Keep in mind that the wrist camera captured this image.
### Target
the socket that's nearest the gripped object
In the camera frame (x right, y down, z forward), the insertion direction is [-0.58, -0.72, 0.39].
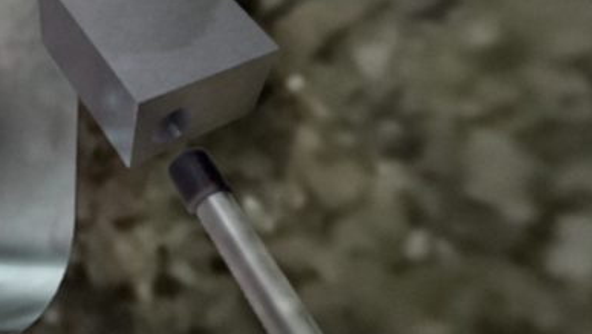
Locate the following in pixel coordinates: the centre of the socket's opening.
(173, 125)
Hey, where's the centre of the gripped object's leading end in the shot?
(187, 161)
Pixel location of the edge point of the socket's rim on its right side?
(193, 110)
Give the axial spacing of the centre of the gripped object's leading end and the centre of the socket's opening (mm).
9 mm
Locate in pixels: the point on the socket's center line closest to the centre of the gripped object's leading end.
(190, 147)
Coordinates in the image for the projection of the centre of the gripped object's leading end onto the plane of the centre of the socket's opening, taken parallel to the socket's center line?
(171, 140)
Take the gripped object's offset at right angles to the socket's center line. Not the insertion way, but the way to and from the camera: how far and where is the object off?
7 mm too far from the camera
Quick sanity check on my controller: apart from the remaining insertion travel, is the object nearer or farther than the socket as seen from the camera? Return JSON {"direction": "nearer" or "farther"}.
{"direction": "farther"}
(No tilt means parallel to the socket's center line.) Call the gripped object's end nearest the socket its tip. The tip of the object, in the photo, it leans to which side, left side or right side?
right
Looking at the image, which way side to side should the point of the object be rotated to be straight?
Left
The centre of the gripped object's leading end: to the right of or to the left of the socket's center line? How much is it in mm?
left, 3 mm
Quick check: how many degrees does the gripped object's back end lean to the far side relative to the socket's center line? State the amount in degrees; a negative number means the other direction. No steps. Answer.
-11
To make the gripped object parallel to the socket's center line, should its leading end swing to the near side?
yes
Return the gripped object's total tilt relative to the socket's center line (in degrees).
12°
